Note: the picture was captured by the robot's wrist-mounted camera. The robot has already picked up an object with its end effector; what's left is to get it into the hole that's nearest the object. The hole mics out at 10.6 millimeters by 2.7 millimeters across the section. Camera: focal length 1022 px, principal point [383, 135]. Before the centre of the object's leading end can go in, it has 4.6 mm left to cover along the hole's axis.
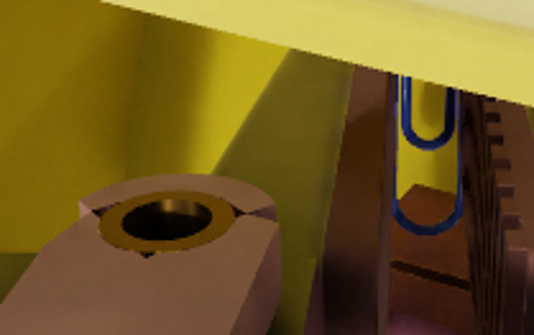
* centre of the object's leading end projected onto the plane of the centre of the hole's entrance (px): [418, 273]
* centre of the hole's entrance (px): [434, 275]
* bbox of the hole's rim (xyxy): [388, 260, 479, 292]
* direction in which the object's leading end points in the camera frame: [-0.01, 0.99, 0.10]
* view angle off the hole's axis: 66°

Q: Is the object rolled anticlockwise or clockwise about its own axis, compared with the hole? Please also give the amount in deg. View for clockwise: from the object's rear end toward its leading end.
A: 11° anticlockwise

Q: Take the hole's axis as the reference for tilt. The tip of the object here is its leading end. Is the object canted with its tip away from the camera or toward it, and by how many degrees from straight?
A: Tip toward the camera, 11°

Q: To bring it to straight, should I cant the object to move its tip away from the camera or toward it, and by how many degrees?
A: Tip away from the camera, 11°

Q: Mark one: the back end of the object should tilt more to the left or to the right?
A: right
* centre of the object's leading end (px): [426, 235]
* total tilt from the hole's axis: 15°
